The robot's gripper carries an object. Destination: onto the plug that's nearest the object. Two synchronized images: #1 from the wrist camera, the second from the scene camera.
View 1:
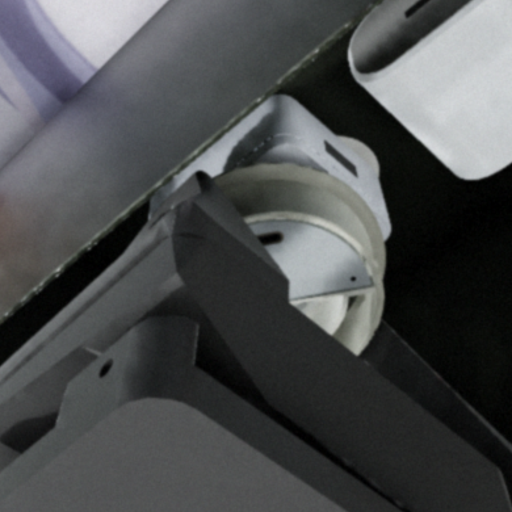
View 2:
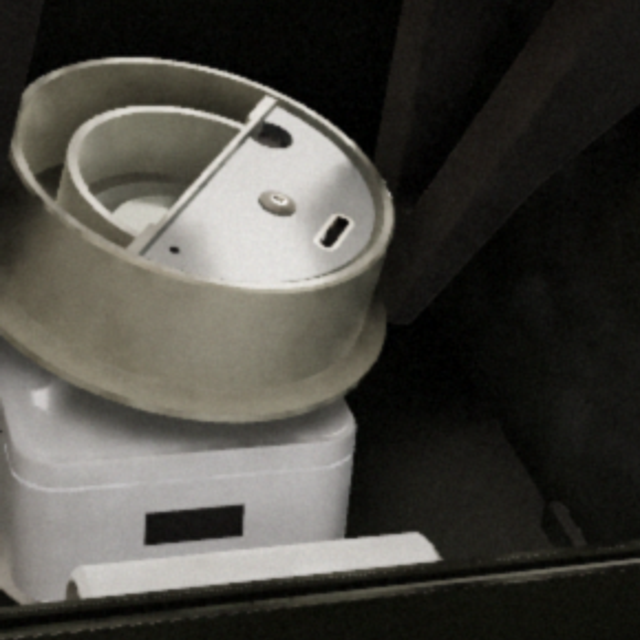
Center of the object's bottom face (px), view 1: (270, 263)
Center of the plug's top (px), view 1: (267, 244)
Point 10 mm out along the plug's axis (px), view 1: (269, 271)
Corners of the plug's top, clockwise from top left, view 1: (134, 257), (285, 134), (402, 232), (252, 332)
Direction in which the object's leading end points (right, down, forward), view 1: [-0.03, -0.48, 0.88]
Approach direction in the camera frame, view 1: [-0.03, -0.66, 0.75]
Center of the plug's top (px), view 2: (154, 340)
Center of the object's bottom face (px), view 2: (174, 283)
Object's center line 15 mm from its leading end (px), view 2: (200, 191)
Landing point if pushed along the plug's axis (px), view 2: (171, 347)
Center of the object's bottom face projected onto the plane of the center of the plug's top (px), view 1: (268, 236)
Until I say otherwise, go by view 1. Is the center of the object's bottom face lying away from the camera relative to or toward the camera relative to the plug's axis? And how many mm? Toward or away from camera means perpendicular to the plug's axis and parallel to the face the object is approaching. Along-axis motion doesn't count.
Toward, 2.8 mm
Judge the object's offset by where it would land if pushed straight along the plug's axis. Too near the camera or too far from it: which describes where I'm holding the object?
Too near the camera.
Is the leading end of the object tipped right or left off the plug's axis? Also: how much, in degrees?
Left, 1°
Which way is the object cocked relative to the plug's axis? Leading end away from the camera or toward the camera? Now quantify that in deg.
Away, 12°
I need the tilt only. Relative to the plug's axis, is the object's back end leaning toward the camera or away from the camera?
Toward
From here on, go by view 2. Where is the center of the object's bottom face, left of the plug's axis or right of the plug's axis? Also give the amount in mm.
Right, 2.3 mm
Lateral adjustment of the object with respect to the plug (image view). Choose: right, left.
Left
